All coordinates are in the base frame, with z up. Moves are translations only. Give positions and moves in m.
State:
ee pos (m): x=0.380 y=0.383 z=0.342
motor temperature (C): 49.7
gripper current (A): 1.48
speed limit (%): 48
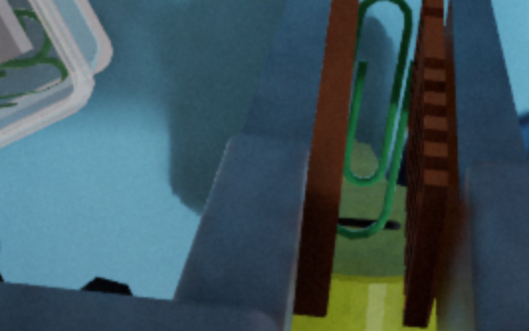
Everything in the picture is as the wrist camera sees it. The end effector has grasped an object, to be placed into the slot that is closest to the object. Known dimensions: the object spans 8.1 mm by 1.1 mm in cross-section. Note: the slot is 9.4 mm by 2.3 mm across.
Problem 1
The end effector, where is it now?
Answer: x=0.380 y=0.383 z=0.342
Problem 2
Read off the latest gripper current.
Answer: 1.48 A
